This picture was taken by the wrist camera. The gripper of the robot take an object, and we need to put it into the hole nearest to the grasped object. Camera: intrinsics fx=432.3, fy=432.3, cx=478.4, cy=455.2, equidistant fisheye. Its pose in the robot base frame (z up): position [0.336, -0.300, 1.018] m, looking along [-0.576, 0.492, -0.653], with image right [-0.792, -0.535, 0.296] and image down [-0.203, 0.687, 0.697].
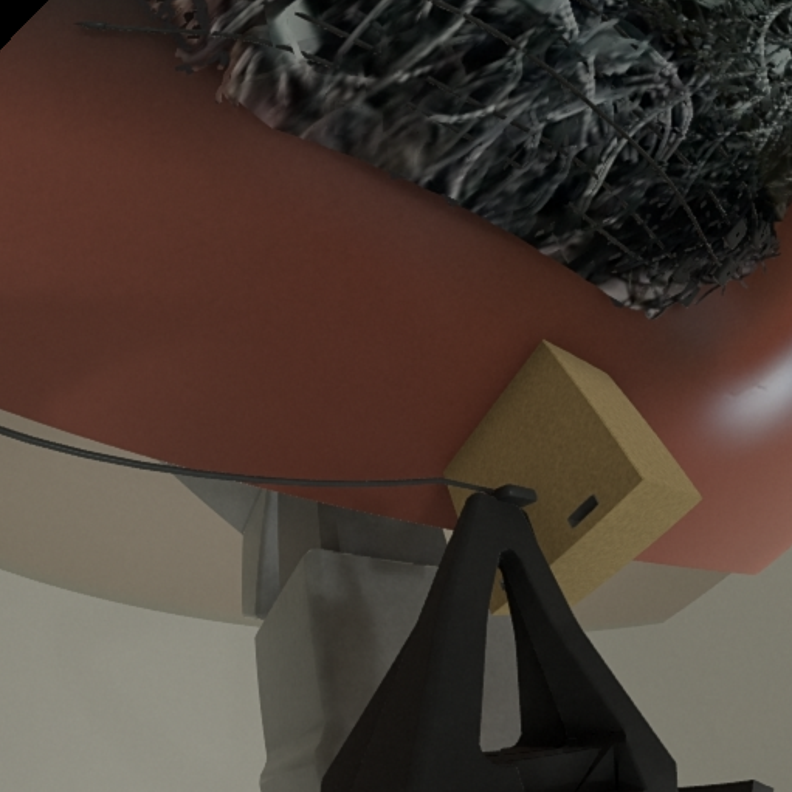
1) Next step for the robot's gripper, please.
Swing the object's rear end 3° away from the viewer, pivoting on its leading end. Roll it 22° anticlockwise, as seen from its rear end. Then slide it straight in.
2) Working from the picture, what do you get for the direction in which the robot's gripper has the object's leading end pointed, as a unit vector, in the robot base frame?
[-1.00, 0.04, -0.04]
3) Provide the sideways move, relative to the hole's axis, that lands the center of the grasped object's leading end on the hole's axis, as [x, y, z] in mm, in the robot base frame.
[0.0, -0.2, -0.1]
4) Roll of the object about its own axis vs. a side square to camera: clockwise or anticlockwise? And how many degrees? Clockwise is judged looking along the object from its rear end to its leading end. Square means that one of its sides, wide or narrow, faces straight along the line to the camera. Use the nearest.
anticlockwise, 24°
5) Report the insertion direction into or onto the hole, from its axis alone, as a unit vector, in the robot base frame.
[-1.00, 0.00, 0.00]
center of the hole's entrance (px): [582, 511]
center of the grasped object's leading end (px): [524, 501]
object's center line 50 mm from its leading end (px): [342, 464]
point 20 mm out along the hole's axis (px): [535, 502]
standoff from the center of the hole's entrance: 24 mm
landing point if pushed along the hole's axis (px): [582, 512]
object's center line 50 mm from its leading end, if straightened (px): [337, 464]
